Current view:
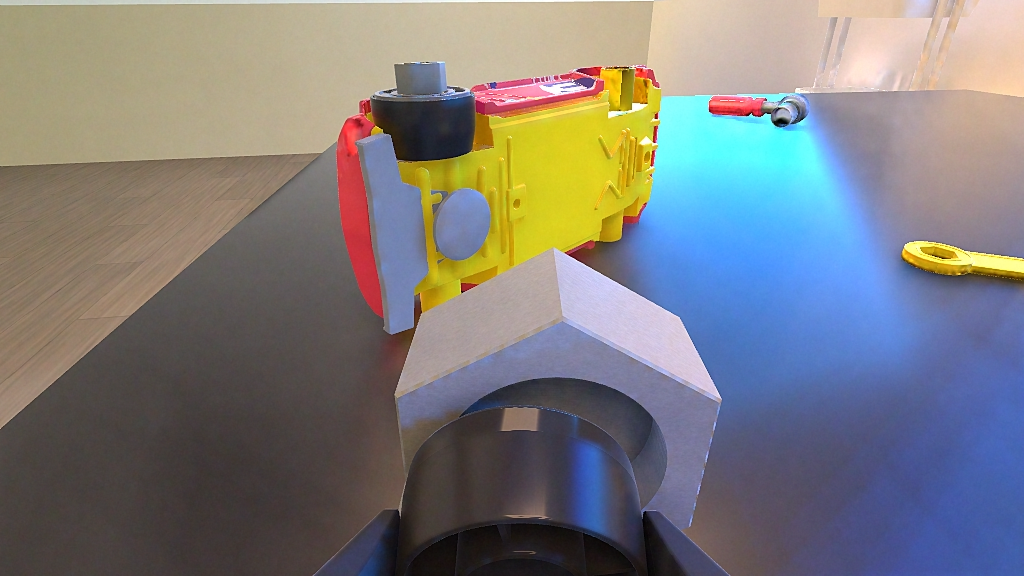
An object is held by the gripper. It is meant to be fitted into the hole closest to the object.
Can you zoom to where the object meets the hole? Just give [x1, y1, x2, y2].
[250, 126, 700, 576]
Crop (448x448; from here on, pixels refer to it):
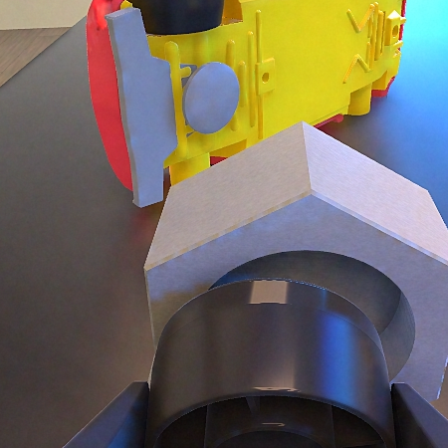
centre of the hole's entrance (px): (302, 339)
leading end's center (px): (269, 355)
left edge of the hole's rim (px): (191, 342)
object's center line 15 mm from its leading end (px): (269, 423)
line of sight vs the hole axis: 47°
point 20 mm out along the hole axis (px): (308, 423)
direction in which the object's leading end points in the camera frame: [0.01, -0.53, 0.85]
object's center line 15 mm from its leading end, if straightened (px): (269, 419)
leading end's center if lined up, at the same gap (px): (303, 355)
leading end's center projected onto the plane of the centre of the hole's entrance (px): (269, 340)

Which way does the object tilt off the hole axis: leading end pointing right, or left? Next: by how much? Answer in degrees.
0°

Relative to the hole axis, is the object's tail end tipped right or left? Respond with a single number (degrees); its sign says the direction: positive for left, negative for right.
0

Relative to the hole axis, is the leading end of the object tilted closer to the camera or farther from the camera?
closer

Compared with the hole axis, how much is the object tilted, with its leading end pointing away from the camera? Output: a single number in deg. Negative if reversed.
-4

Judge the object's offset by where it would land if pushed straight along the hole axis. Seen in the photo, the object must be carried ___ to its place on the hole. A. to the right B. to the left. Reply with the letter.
A

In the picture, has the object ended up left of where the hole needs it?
Yes
